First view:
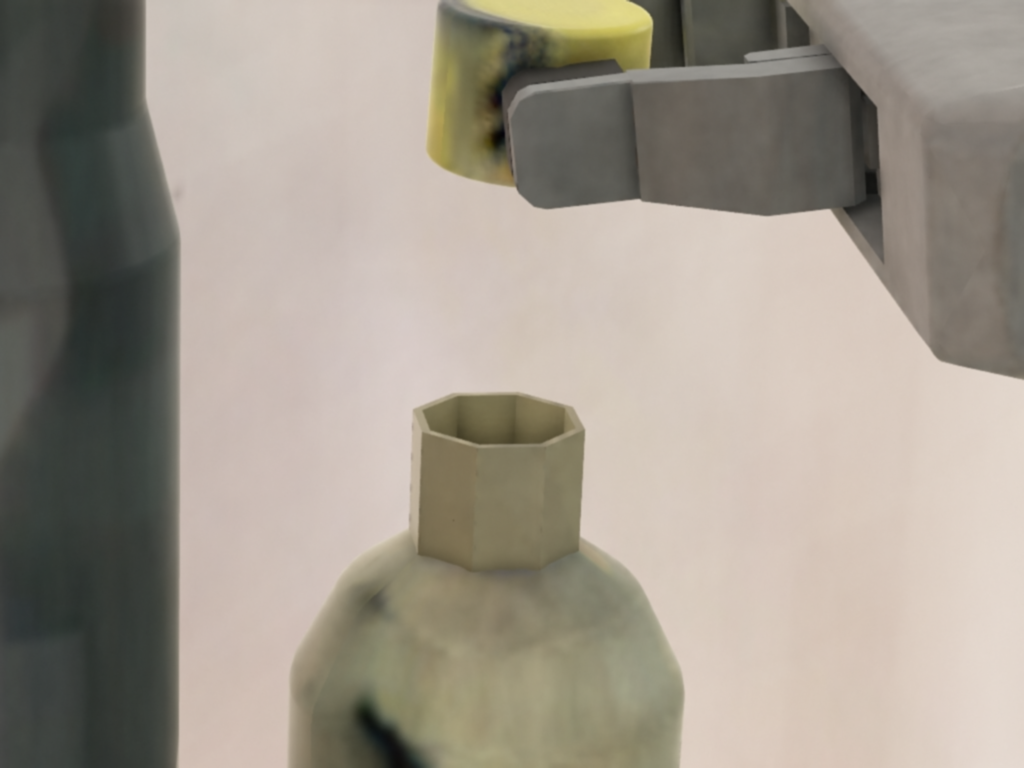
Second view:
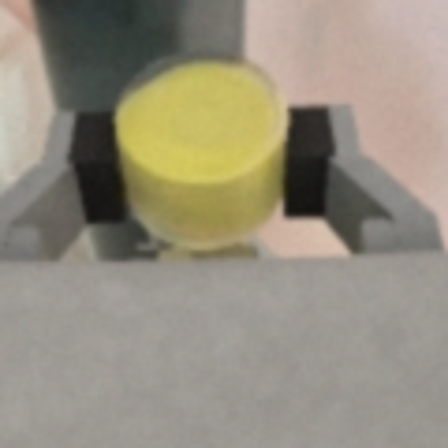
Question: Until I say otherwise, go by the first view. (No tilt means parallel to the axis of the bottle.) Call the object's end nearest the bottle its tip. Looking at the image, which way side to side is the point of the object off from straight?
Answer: Left
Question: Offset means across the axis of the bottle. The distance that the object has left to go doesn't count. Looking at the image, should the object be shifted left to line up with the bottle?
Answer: Yes
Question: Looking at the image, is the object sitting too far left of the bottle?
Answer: No
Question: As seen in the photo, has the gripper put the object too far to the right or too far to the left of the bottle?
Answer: It has put it too far to the right.
